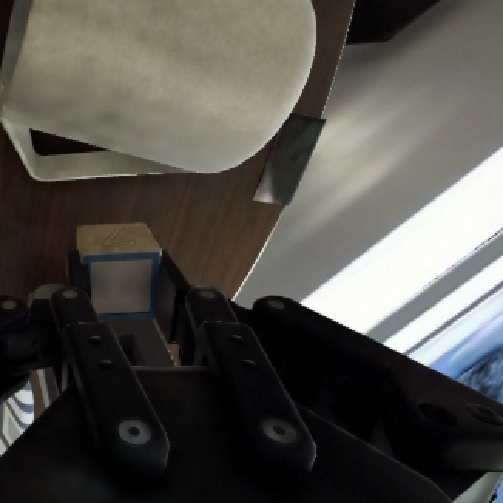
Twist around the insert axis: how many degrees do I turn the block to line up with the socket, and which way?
9°, counterclockwise

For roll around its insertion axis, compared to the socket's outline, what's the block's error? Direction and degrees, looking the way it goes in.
Clockwise 9°

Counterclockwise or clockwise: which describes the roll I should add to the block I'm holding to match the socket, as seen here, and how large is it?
Counterclockwise, 9°.

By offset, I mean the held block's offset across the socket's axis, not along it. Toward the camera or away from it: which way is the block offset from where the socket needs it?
Away

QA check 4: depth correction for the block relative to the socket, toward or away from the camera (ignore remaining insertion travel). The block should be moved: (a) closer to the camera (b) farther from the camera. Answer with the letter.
a

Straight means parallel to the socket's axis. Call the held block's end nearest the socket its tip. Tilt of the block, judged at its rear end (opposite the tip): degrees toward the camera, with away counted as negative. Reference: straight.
-16°

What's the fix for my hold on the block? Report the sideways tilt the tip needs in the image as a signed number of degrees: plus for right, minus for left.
-2°

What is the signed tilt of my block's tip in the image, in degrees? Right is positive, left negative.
2°

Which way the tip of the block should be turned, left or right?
It should be turned to the left.
